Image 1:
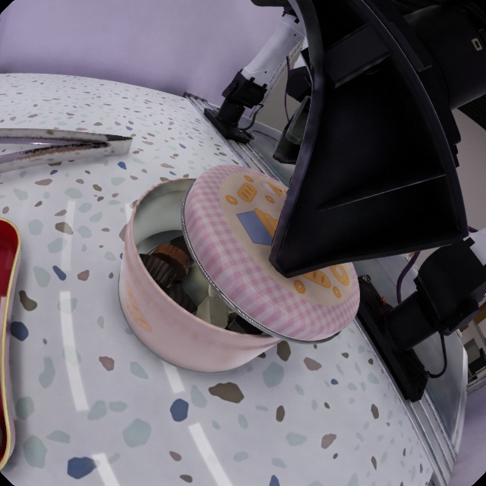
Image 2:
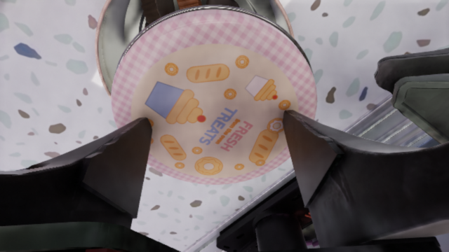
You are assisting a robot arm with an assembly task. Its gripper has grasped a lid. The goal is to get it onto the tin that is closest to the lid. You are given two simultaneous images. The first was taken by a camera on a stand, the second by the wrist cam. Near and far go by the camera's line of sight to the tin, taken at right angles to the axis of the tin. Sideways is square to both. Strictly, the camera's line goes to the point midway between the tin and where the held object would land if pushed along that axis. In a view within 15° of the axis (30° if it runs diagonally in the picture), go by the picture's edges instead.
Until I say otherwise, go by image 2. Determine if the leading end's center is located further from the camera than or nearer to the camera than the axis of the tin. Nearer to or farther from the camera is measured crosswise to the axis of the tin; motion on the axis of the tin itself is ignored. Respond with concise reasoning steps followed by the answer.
Image 2: leading end at [215, 111], tin at [197, 73]
Image 1: leading end at [279, 244], tin at [236, 238]
Let g be the gap along the axis, d the offset away from image 2's camera, and s the offset to the right in image 2
s ≈ 14.3 mm
In image 2 it looks 23.5 mm out along the axis: 0.37 g + 0.92 d - 0.11 s = 23.5
In image 1 it looks 12.4 mm out along the axis: 0.81 g - 0.09 d + 0.58 s = 12.4
Solving: g = 7.8 mm, d = 24.1 mm
=> Further
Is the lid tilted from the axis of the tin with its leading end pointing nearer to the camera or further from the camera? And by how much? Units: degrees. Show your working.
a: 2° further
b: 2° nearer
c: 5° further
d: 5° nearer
If it were straight, the lid would be seen about 30° from end-on
It's seen about 35° from end-on
Its rear end leans 35 - 30 = 5° further from the camera, so its leading end points nearer to the camera
=> d
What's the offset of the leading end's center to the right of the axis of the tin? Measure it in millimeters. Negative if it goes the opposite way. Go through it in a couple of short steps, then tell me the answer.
Leading end at [215, 111], tin at [197, 73]
Gap along the axis ≈ 7.7 mm
Pushed straight on, it lands at [215, 106]
Its miss has a component of 20.3 px to the right
Scale that way ≈ 1.42 px/mm
Offset = 20.3 / 1.42 = 14.3 mm
=> 14.3
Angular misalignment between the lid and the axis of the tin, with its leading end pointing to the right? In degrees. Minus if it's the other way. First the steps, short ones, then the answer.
Leading end at [215, 111]
10 mm back along its center line: [215, 119]
If it were straight, that would be at [215, 118]
The difference has a component of 0.1 px to the right
At about 1.47 px/mm, that's 0.1 / 1.47 = 0.1 mm
Its rear end leans asin(0.1 / 10) = 1° that way, so its leading end points to the left
=> -1
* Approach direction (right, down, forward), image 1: [-0.46, 0.67, 0.58]
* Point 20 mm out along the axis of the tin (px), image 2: [195, 85]
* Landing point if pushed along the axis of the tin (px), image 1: [273, 252]
